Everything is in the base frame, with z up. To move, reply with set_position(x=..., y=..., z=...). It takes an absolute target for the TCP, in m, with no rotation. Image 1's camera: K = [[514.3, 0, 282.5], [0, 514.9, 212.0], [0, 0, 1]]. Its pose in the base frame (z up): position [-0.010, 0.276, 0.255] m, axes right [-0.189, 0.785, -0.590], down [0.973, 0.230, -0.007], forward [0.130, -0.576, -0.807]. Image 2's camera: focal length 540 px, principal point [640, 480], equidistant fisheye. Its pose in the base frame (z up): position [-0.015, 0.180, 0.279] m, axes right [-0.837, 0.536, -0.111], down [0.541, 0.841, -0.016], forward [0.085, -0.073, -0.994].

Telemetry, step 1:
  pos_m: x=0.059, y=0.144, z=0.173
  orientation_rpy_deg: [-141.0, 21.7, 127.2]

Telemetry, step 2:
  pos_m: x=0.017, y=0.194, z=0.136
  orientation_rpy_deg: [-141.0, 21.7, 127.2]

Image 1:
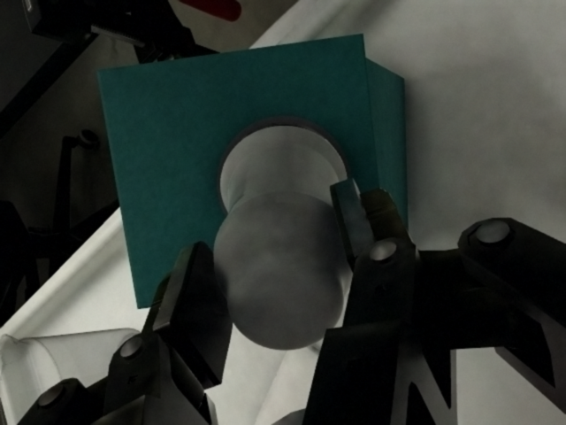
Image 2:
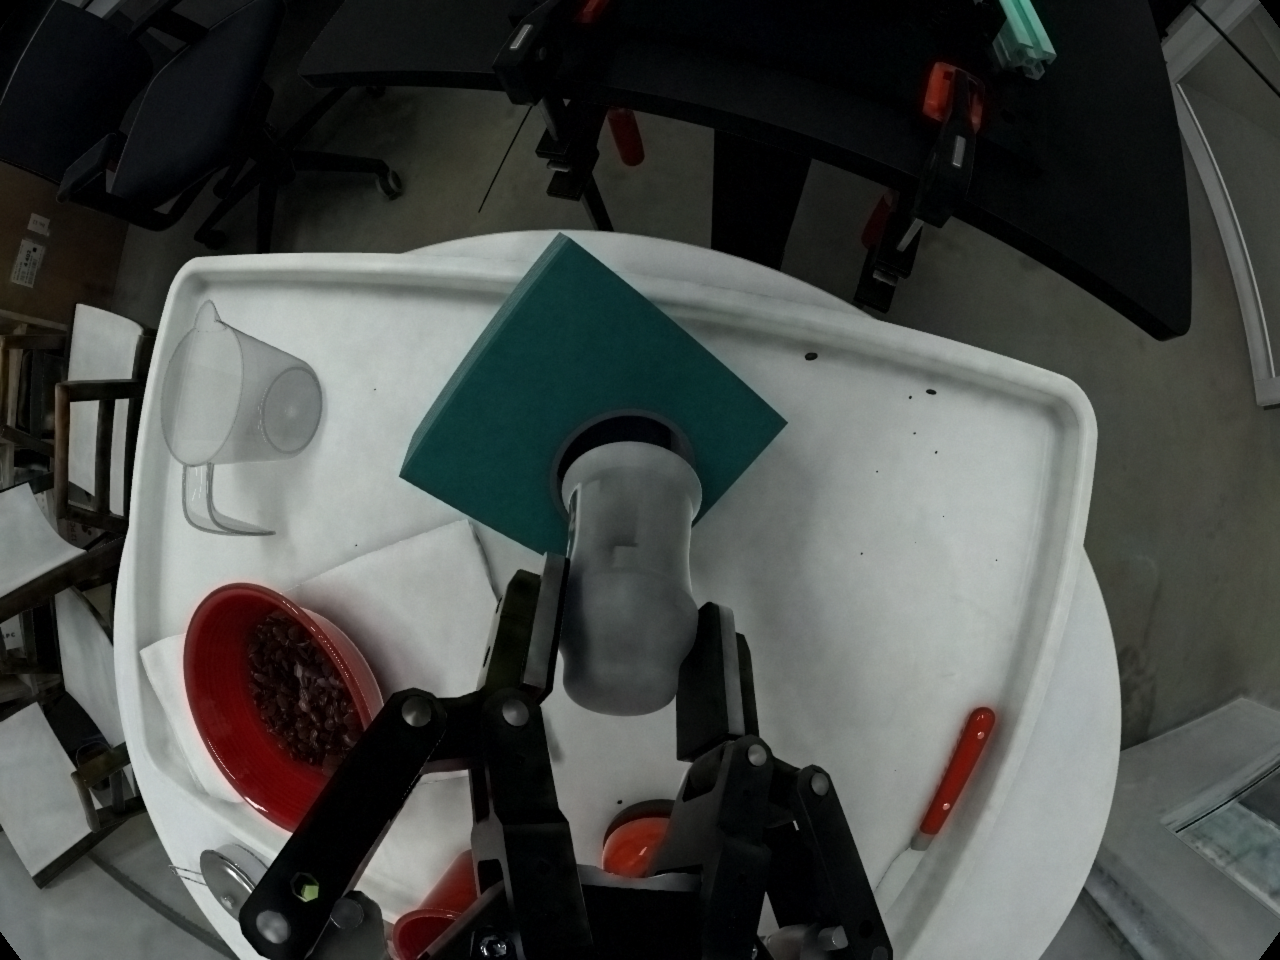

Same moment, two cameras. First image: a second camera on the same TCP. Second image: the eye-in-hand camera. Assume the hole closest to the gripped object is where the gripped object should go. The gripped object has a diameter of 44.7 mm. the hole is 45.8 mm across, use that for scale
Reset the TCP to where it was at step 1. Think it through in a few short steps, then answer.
Now at x=0.017, y=0.194, z=0.136
Move by x=0.042, y=-0.050, z=0.037
x: 0.017 + 0.042 = 0.059
y: 0.194 - 0.050 = 0.144
z: 0.136 + 0.037 = 0.173
So: set_position(x=0.059, y=0.144, z=0.173)

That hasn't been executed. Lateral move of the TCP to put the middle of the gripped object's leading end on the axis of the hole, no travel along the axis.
set_position(x=0.017, y=0.194, z=0.136)
